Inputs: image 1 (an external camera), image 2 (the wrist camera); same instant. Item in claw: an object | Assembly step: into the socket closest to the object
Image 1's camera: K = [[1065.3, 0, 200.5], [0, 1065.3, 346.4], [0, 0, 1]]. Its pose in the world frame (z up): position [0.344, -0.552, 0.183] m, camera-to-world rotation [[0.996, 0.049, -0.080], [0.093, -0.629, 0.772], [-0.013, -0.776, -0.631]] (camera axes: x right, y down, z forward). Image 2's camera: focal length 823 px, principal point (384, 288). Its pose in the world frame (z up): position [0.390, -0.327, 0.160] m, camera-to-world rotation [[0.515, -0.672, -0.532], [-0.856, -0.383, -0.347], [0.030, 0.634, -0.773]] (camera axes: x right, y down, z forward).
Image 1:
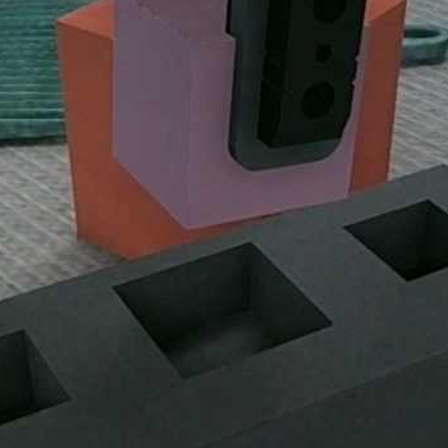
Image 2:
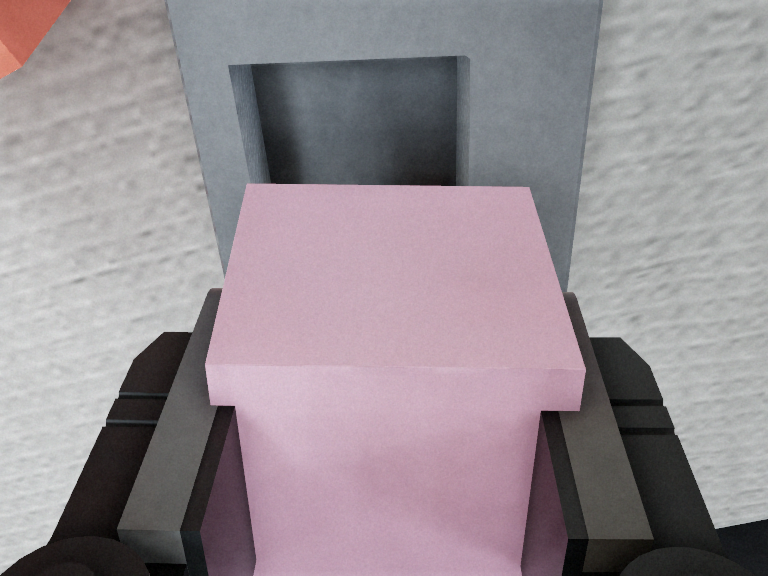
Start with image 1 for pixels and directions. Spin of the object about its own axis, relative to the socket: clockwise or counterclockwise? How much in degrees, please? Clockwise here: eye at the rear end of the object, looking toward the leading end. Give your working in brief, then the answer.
Across its leading end, its midline runs from (146, 190) to (304, 163)
Matched to the socket, that would run from (147, 191) to (302, 162)
So it's rolled about 2° clockwise
=> 2 deg clockwise

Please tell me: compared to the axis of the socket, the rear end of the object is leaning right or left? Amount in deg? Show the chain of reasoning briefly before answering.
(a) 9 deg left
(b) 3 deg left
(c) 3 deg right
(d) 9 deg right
Leading end at (227, 176)
10 mm back along its center line: (231, 129)
If it were straight, that would be at (227, 131)
The difference has a component of 3.1 px right
At about 5.18 px/mm, that's 3.1 / 5.18 = 0.6 mm
Its rear end leans asin(0.6 / 10) = 3° that way, so its leading end points left
=> c

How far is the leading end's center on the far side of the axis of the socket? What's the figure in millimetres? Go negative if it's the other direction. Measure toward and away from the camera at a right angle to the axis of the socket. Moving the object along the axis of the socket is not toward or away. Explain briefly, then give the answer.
Image 1: leading end at (227, 176), socket at (220, 304)
Image 2: leading end at (391, 301), socket at (357, 165)
Let g be the gap along the axis, d the offset away from image 1's camera, and s the offset to the right in image 1
s ≈ 1.5 mm
In image 1 it looks 25.4 mm out along the axis: 0.8 g + 0.6 d = 25.4
In image 2 it looks 4.3 mm across the axis (right is positive): -0.9 d + 0.44 s = 4.3
Solving: g = 34.8 mm, d = -4.0 mm
=> -4.0

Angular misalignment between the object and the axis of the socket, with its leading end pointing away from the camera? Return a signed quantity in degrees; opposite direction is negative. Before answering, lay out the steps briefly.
Leading end at (227, 176)
10 mm back along its center line: (231, 129)
If it were straight, that would be at (227, 131)
The difference has a component of 2.2 px away from the camera
At about 2.45 px/mm, that's 2.2 / 2.45 = 0.9 mm
Its rear end leans asin(0.9 / 10) = 5° that way, so its leading end points towards the camera
=> -5
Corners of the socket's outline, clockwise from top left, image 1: (108, 286), (251, 241), (337, 324), (184, 379)
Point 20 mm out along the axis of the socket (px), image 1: (220, 228)
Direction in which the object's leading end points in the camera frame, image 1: [-0.05, 0.83, 0.56]
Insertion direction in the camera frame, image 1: [0.01, 0.78, 0.63]
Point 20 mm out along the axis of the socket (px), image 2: (358, 235)
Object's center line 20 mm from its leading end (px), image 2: (388, 401)
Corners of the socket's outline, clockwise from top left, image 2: (228, 65), (471, 51), (466, 249), (262, 260)
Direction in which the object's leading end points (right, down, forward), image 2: [0.02, -0.56, 0.83]
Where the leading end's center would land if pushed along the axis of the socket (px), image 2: (383, 167)
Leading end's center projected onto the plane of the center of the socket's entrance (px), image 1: (227, 315)

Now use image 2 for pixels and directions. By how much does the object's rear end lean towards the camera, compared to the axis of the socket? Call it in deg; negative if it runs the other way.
6

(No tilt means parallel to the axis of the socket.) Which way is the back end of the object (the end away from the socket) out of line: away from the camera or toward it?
Toward it
